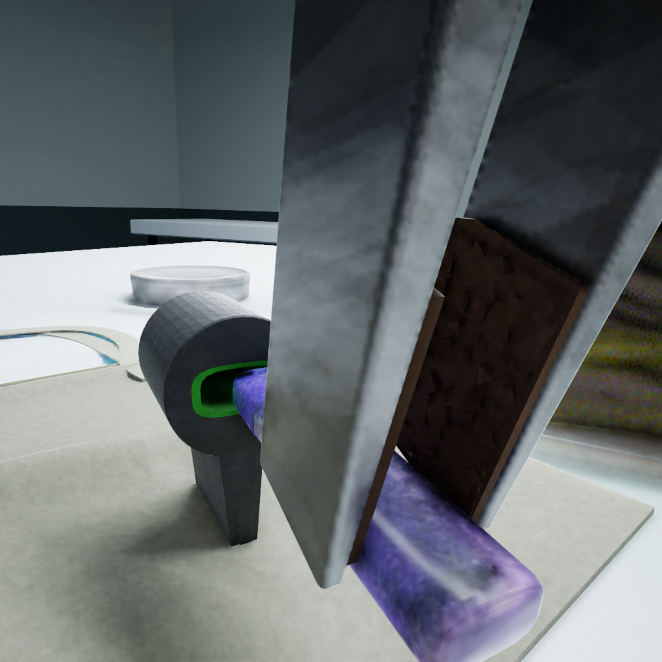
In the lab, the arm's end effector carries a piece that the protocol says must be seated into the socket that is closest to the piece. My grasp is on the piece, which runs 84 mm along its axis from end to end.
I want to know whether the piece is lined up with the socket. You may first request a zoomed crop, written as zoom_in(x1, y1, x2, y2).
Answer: zoom_in(130, 240, 510, 620)
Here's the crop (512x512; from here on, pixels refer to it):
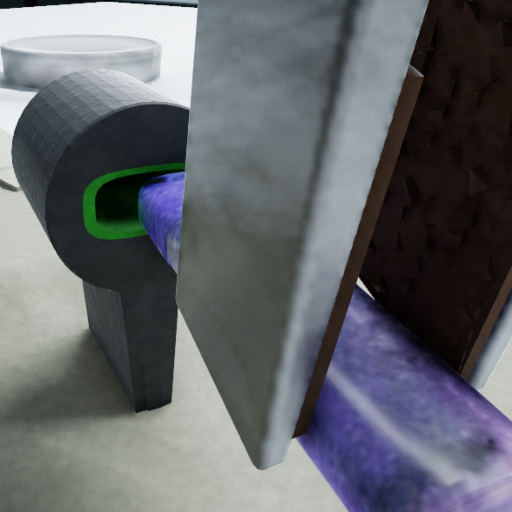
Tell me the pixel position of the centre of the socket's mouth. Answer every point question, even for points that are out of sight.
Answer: (149, 200)
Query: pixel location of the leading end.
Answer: (183, 192)
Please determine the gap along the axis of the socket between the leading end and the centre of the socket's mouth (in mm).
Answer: 3.1 mm
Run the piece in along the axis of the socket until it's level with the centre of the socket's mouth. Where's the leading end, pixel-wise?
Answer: (177, 188)
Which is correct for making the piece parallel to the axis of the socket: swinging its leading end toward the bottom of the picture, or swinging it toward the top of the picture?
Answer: down
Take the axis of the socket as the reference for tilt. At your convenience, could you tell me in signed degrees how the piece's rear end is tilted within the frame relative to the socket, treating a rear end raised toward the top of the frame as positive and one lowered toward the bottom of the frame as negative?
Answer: -5.3°
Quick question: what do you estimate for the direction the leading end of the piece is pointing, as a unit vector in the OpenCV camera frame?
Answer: [-0.47, -0.31, 0.83]
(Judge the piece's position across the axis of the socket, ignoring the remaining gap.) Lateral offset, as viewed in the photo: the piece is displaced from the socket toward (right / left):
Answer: Right
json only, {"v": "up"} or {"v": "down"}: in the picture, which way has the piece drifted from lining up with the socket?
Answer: {"v": "up"}
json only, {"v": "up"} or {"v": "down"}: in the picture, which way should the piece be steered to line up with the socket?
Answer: {"v": "down"}
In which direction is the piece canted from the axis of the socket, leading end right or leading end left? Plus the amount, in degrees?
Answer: right, 0.4°
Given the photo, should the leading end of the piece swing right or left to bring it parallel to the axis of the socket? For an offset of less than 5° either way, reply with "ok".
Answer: ok
